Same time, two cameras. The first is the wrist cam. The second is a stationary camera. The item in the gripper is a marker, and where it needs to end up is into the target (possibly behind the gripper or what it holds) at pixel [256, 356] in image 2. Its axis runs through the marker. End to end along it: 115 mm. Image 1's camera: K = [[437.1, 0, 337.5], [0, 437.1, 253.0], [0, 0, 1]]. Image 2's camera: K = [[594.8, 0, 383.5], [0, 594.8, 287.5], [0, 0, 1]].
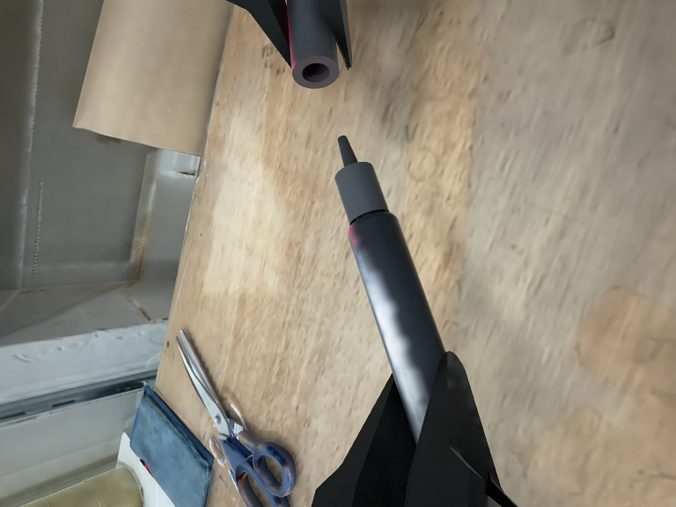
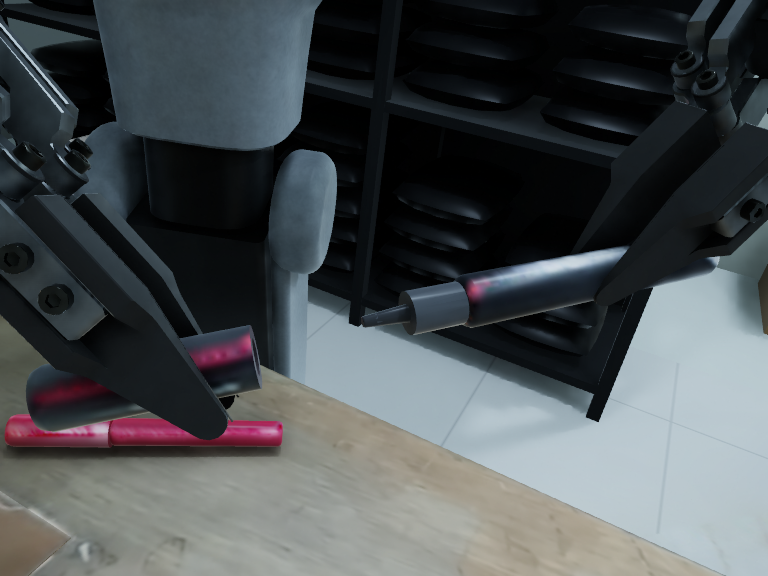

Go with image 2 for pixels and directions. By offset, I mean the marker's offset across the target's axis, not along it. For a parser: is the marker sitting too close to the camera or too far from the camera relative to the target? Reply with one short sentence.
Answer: It is too far from the camera.

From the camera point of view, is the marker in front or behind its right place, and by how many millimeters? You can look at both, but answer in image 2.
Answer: Behind, 6 mm

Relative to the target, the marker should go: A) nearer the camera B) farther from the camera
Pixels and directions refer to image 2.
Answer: A

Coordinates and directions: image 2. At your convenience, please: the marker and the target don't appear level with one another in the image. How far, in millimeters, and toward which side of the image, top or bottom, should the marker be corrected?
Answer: Toward the bottom, 3 mm

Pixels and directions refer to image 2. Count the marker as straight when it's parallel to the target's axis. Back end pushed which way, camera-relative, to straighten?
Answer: Toward the camera.

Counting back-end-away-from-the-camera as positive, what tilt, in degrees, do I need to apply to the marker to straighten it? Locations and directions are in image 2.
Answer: -11 degrees

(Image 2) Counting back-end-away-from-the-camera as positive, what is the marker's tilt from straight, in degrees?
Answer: 11 degrees
